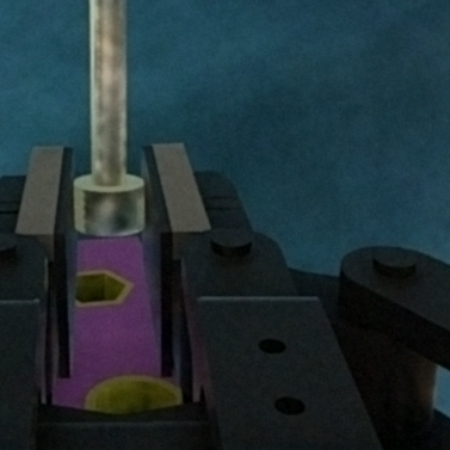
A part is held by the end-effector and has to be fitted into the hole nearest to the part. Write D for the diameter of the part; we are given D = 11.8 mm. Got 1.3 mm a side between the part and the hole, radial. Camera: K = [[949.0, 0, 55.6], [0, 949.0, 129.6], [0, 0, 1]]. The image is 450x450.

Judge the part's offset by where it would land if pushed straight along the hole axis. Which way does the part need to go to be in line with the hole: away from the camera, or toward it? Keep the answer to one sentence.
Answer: It needs to go toward the camera.
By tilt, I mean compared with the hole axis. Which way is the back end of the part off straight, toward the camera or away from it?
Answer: Away from the camera, by 6°.
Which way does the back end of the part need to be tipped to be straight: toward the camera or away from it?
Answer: The back end needs to be tipped toward the camera.
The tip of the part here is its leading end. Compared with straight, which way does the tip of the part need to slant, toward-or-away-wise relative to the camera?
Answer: Away from the camera
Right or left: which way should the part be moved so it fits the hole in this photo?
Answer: right
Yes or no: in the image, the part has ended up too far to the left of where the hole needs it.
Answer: Yes
